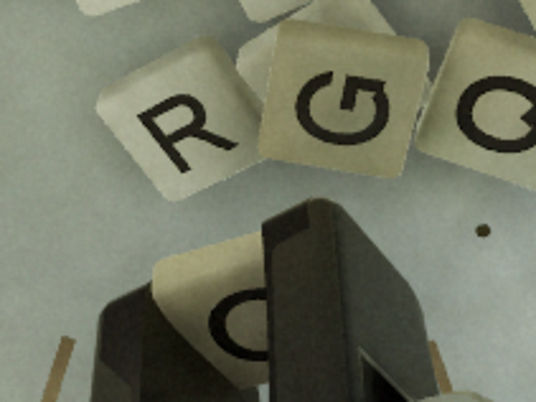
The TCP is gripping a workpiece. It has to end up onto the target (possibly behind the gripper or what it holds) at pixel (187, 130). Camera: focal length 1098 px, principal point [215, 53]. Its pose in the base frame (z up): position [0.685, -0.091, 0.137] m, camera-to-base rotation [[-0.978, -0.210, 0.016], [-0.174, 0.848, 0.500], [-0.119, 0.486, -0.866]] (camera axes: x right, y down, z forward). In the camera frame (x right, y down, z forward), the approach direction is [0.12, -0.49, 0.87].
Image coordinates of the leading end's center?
[261, 294]

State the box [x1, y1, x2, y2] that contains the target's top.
[89, 45, 285, 208]

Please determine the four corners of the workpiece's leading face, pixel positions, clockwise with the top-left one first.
[148, 259], [314, 212], [368, 326], [213, 367]

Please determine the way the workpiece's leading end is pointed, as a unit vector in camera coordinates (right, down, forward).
[0.00, -0.57, 0.82]

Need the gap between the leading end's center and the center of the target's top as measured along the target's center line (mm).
28.8 mm

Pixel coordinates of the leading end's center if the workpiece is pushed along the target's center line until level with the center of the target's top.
[279, 147]

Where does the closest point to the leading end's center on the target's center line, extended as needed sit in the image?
[150, 273]

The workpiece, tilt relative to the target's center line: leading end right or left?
left

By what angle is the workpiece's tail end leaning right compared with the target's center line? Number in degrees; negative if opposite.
7

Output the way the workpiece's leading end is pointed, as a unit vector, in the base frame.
[0.13, -0.08, -0.99]

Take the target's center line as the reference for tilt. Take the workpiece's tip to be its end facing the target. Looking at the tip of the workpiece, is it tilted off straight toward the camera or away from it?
Toward

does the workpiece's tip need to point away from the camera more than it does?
yes

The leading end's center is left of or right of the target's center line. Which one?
right

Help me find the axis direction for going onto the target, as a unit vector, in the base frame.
[0.00, 0.00, -1.00]

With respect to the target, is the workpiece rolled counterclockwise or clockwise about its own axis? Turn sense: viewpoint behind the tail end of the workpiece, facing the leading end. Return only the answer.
clockwise

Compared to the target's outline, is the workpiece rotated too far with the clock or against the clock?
with

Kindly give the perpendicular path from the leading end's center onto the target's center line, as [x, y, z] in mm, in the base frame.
[12.4, 0.5, 0.0]

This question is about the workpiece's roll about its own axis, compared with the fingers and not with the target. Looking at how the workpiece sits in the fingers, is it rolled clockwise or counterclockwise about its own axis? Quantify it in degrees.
clockwise, 13°
